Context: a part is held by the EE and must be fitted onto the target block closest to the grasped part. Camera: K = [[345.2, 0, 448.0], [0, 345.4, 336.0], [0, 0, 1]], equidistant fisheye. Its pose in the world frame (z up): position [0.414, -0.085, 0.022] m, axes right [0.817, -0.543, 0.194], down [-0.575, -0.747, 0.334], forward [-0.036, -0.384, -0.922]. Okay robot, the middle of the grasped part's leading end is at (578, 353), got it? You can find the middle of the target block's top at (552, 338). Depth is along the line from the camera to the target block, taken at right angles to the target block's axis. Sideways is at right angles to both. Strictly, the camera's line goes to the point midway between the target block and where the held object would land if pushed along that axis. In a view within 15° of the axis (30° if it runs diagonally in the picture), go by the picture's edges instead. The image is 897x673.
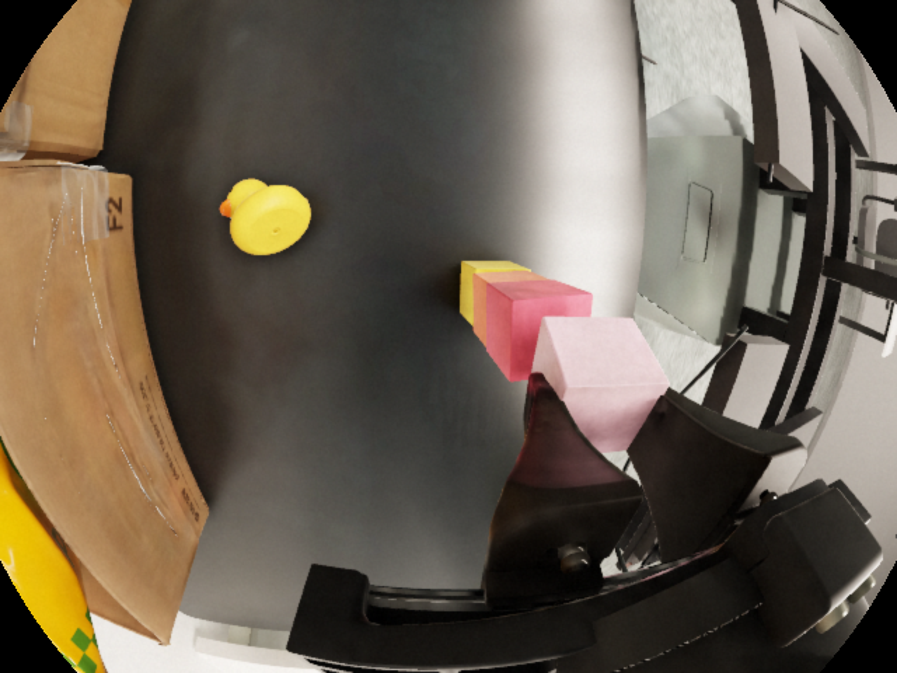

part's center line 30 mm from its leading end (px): (601, 415)
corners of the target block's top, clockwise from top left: (512, 297), (594, 293), (585, 372), (508, 383)
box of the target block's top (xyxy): [508, 293, 594, 383]
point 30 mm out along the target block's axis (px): (593, 369)
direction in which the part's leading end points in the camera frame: [0.02, -0.62, 0.79]
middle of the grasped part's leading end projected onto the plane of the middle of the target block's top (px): (561, 340)
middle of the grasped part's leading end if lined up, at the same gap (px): (570, 351)
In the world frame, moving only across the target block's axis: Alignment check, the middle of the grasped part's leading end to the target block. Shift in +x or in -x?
-x
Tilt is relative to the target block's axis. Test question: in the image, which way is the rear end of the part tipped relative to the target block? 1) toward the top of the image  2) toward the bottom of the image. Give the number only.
2
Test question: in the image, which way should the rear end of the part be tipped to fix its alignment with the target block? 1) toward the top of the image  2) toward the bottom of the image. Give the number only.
1
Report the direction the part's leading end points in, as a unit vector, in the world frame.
[0.34, 0.15, -0.93]
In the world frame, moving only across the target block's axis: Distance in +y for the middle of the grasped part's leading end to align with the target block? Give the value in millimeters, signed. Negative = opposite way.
3
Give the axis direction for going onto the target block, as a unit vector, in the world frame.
[0.00, 0.00, -1.00]
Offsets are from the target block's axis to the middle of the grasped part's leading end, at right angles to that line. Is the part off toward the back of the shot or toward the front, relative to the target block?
Toward the back
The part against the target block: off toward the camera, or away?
away
